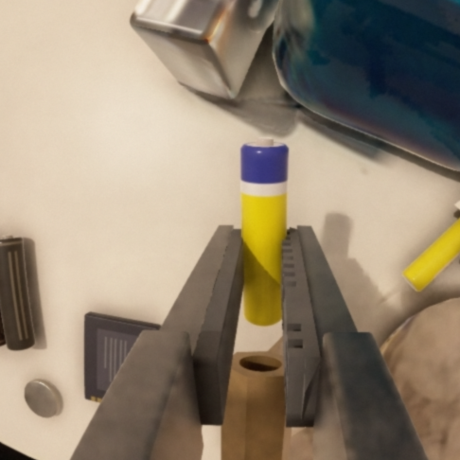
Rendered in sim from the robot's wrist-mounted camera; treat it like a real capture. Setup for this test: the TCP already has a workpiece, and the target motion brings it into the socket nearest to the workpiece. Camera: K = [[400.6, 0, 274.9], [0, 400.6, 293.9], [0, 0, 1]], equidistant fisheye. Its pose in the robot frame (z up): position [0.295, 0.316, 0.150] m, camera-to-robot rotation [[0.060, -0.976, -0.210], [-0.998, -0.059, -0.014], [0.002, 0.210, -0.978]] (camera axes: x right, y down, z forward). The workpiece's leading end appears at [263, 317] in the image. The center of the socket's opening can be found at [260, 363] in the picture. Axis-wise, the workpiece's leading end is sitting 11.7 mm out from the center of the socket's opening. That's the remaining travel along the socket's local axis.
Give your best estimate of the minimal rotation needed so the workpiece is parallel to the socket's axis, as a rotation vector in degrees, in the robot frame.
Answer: [0, 17, -3]
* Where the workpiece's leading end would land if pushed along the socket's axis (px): [261, 360]

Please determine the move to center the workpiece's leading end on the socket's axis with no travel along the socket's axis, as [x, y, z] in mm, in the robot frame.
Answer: [0.0, 0.2, 2.2]
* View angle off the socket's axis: 67.9 degrees
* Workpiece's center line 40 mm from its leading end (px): [264, 157]

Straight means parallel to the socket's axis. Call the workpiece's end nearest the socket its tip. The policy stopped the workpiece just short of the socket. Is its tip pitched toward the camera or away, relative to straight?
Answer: Its tip is pitched away from the camera.

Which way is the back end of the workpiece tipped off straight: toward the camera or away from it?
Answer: The back end is tipped toward the camera.

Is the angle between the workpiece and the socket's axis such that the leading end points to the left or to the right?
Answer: Right

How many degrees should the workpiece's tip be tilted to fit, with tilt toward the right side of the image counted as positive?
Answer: -2.7°

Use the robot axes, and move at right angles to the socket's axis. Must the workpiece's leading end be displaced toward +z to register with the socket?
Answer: Yes
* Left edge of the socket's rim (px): [239, 361]

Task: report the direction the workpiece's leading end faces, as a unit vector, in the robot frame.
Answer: [-0.95, -0.04, -0.29]
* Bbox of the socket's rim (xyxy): [239, 355, 281, 371]
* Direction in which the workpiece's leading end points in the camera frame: [-0.01, 0.87, 0.49]
